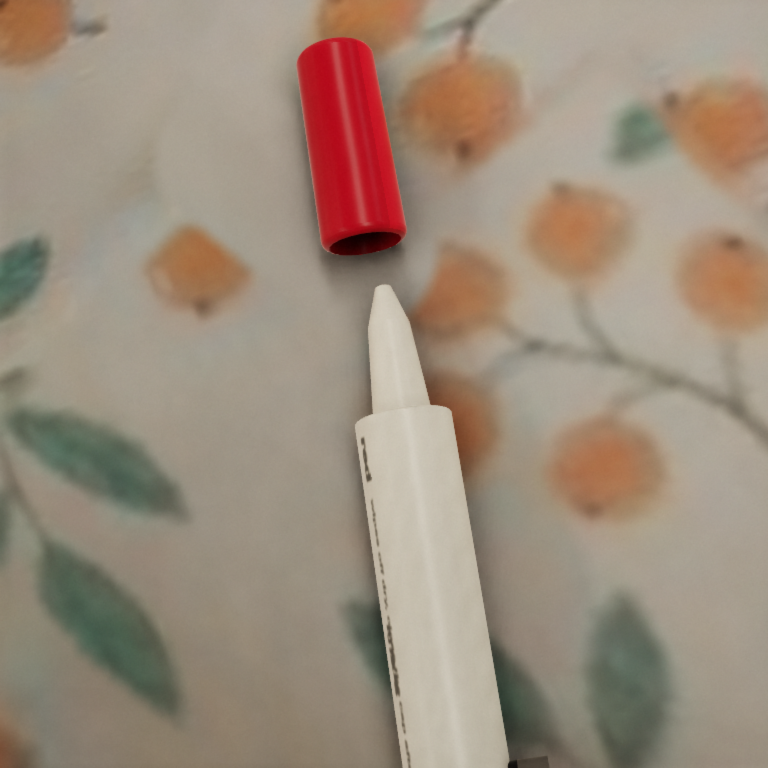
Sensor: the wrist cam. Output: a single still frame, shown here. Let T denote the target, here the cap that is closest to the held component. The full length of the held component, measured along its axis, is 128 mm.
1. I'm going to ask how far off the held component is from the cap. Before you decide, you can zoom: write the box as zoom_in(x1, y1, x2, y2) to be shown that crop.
zoom_in(220, 170, 500, 450)
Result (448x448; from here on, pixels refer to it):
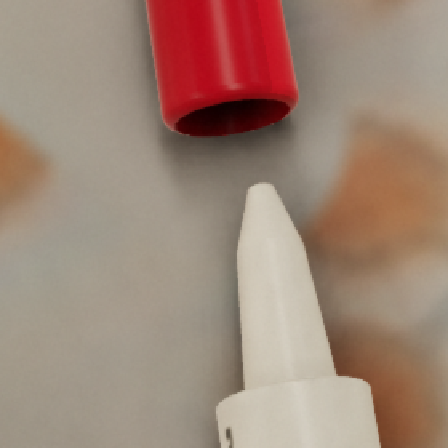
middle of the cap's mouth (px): [232, 118]
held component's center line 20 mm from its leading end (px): [285, 346]
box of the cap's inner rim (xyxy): [174, 98, 289, 136]
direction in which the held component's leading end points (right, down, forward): [-0.14, -0.95, 0.26]
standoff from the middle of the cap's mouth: 8 mm
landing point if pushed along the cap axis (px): [250, 125]
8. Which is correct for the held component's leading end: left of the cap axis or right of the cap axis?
right
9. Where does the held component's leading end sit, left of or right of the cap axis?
right
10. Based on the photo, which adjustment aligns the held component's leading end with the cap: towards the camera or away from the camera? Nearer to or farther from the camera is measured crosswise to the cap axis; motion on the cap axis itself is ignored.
towards
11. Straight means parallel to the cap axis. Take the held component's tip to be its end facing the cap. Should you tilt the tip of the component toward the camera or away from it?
toward
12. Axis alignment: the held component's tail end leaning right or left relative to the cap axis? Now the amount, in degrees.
0.8 degrees left
